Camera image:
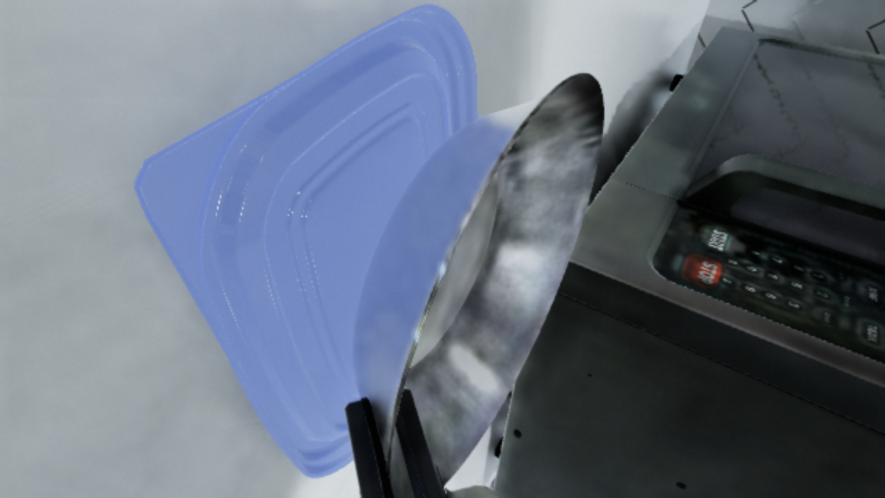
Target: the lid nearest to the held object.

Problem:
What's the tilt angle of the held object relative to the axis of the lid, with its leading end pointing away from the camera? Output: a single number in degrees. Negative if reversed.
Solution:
-0.7
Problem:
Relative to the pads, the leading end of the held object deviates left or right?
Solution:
left
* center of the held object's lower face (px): [440, 263]
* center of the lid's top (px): [390, 275]
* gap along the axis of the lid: 15.0 mm
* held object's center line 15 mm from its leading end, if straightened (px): [480, 280]
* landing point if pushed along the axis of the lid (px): [403, 246]
